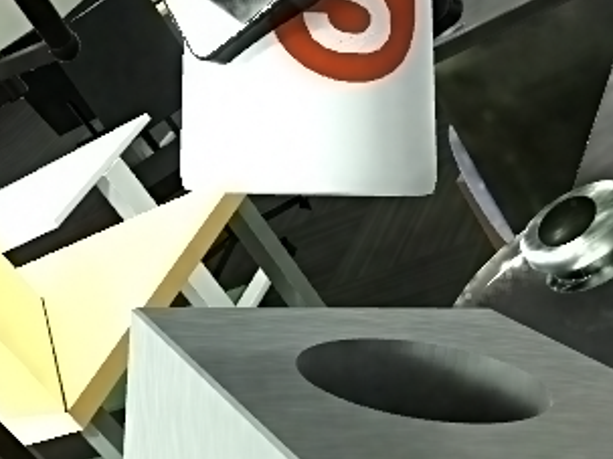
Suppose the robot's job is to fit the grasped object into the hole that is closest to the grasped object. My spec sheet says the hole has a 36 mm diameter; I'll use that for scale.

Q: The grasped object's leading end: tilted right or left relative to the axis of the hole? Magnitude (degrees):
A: 7° right

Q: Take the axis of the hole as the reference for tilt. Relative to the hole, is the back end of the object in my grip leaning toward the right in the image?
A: No

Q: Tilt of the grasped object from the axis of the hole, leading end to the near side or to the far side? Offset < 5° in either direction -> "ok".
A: near side

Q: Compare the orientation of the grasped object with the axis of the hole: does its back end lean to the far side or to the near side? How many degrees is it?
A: 8° to the far side

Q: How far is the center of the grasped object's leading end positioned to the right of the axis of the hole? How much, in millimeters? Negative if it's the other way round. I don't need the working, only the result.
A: -19.3

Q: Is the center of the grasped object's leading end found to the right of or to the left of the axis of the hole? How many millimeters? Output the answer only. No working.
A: 19.3 mm left

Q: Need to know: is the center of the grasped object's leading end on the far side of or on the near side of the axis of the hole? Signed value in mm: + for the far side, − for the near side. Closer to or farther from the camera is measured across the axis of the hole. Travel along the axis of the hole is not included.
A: 9.7

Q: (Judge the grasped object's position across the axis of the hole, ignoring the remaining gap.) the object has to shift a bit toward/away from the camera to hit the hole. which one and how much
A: toward, 9.7 mm
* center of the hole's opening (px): [424, 376]
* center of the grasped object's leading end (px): [309, 193]
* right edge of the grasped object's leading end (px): [434, 195]
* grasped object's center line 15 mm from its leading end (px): [309, 80]
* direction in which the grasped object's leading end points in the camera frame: [-0.02, 0.97, 0.23]
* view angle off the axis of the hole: 73°
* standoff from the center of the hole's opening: 21.2 mm
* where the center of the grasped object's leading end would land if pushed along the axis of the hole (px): [293, 339]
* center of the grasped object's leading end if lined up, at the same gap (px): [448, 224]
